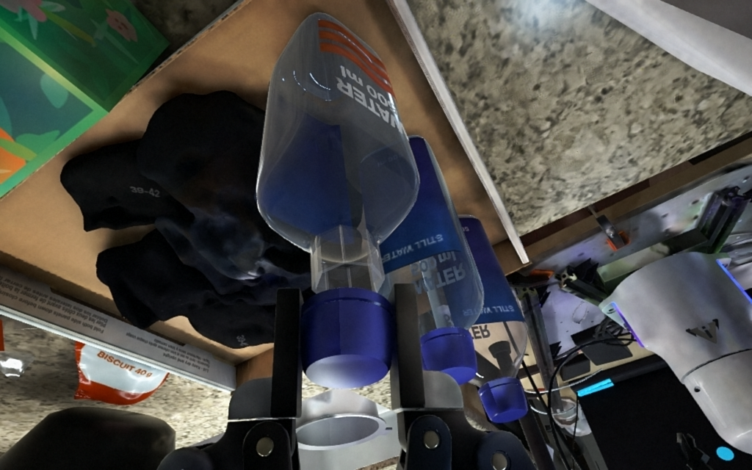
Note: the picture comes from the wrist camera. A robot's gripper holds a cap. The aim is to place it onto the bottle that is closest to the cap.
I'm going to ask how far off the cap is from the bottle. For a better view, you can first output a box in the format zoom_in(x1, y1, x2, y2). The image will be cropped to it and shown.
zoom_in(240, 270, 410, 440)
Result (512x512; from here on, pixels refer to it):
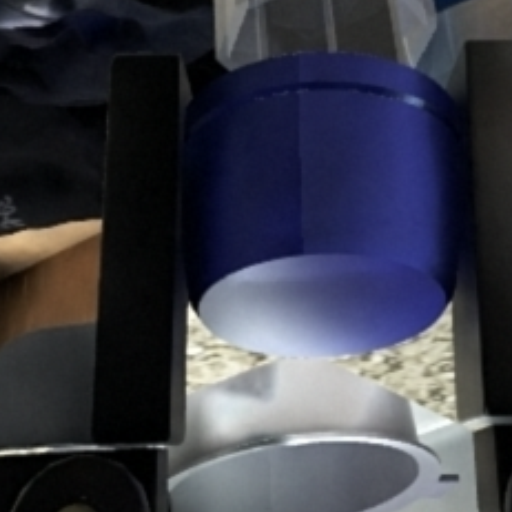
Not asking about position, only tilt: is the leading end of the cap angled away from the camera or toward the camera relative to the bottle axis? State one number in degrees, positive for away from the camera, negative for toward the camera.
-1
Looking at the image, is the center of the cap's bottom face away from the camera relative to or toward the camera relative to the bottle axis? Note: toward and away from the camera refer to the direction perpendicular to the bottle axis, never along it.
Away
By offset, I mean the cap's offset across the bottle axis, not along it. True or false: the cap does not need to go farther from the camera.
True
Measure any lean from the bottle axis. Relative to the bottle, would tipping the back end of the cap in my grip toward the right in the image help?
Yes
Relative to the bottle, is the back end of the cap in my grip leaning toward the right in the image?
No
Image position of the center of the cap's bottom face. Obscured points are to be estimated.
(321, 124)
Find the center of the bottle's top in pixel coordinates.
(327, 42)
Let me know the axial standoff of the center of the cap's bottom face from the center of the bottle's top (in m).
0.0096 m
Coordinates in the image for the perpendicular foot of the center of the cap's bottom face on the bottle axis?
(336, 111)
